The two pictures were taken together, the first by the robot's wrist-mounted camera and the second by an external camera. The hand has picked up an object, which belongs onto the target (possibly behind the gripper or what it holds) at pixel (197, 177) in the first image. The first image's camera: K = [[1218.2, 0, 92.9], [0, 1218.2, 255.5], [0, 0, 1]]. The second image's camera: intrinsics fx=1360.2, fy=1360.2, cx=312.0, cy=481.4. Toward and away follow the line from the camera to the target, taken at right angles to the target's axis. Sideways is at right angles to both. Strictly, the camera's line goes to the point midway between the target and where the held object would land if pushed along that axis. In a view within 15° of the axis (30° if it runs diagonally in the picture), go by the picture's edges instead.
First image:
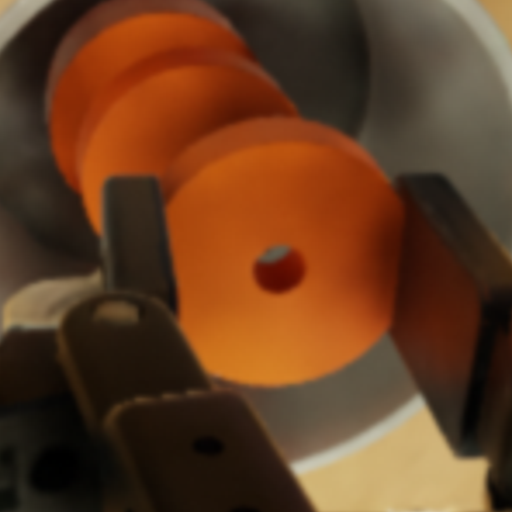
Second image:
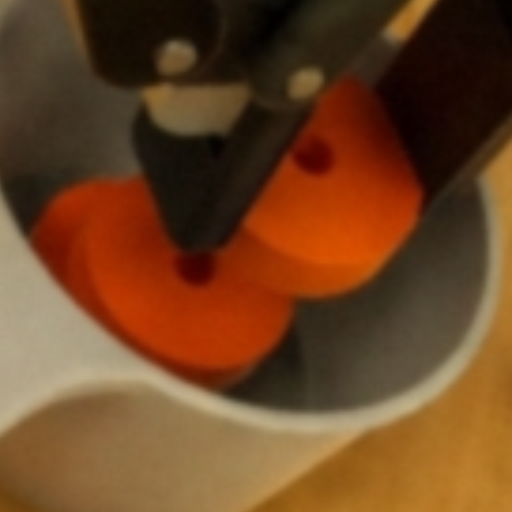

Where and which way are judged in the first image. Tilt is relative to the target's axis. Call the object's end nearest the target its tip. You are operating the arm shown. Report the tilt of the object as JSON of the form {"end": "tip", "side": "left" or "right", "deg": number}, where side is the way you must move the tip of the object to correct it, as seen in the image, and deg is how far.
{"end": "tip", "side": "left", "deg": 3.4}
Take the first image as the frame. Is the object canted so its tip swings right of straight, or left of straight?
Right
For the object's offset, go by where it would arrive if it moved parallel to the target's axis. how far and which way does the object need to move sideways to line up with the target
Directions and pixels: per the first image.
5 mm left
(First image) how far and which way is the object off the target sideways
5 mm right
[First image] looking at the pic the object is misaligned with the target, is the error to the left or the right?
to the right
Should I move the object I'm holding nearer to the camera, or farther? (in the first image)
I should move it nearer.
